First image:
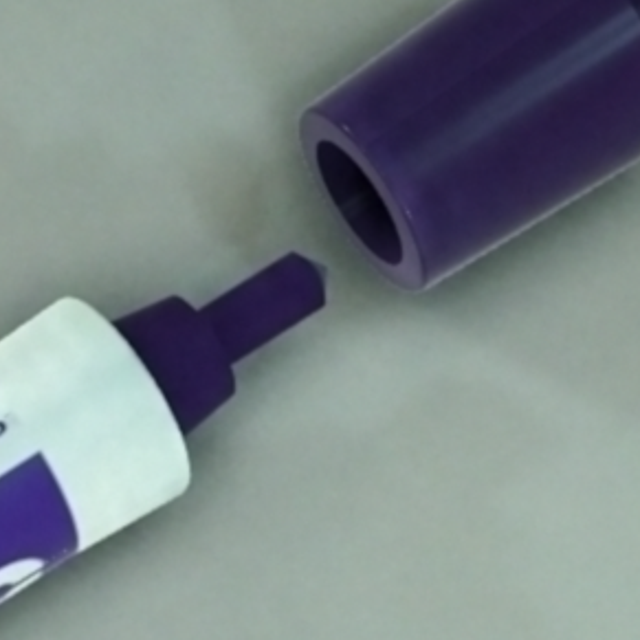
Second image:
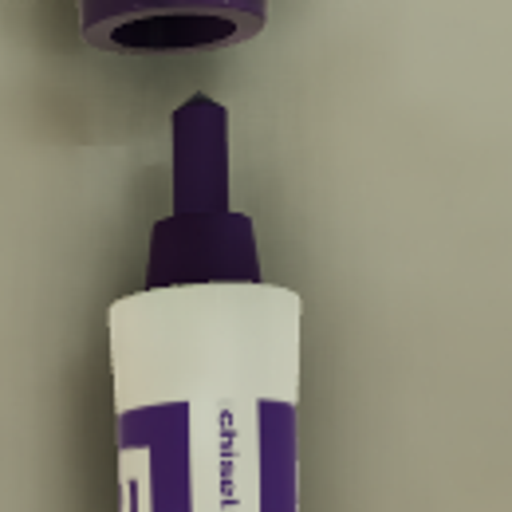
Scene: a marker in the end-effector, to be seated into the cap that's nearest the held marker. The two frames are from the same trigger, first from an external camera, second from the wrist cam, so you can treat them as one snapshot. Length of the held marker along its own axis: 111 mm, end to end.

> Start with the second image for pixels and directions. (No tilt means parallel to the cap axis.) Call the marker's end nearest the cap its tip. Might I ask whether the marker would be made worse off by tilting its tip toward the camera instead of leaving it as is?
No

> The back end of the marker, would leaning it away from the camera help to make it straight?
Yes

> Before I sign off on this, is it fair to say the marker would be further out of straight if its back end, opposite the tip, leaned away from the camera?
No

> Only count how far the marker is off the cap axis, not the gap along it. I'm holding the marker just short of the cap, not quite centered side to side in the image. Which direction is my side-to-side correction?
Leftward.

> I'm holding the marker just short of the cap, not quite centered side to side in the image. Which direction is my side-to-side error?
Rightward.

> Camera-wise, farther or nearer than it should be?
Farther

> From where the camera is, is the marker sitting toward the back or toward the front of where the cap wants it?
back

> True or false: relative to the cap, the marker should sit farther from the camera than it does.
False
